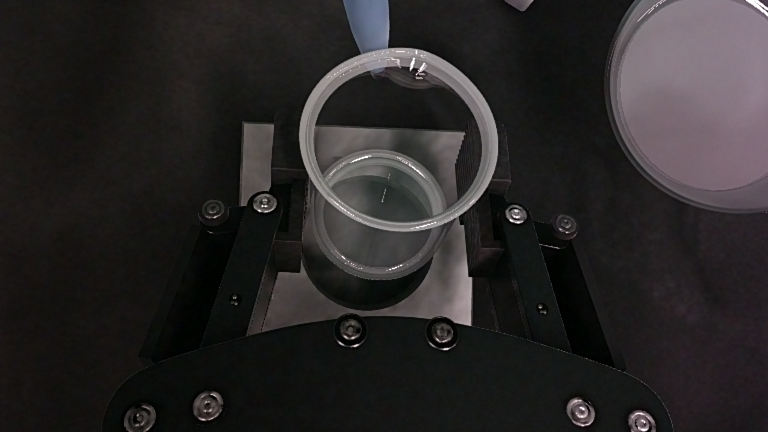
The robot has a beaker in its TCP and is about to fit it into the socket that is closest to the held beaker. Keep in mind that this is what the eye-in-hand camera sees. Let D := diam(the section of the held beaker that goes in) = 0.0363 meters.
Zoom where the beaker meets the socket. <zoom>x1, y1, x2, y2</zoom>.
<zoom>220, 30, 590, 400</zoom>
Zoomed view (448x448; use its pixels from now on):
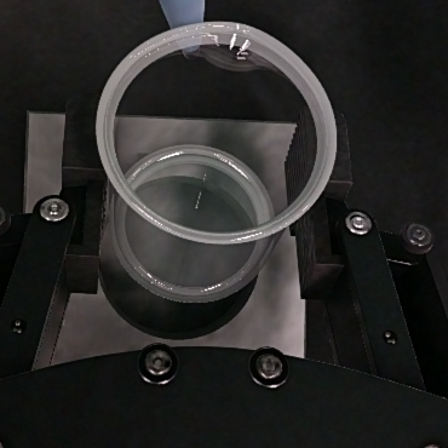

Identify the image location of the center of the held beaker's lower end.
(191,224)

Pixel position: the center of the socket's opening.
(178,257)

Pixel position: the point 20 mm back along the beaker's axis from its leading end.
(201,190)

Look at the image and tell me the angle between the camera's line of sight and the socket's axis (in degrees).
3

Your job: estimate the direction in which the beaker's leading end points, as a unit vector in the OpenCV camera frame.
[-0.10, 0.33, 0.94]

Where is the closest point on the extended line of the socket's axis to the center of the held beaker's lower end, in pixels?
(180,257)

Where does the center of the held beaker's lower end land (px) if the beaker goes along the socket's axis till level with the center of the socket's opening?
(189,225)

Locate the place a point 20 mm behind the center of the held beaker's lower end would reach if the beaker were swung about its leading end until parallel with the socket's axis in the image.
(198,220)

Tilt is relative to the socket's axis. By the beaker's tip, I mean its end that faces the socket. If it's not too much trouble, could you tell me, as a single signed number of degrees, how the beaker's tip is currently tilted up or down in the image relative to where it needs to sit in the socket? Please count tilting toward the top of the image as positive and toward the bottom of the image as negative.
-17°

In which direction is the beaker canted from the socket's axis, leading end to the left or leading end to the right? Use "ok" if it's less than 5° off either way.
ok

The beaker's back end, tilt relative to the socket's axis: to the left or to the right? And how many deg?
1° right

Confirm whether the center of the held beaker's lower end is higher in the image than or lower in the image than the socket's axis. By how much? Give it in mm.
7.3 mm higher

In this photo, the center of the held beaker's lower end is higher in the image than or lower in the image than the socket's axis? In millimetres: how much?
7.3 mm higher
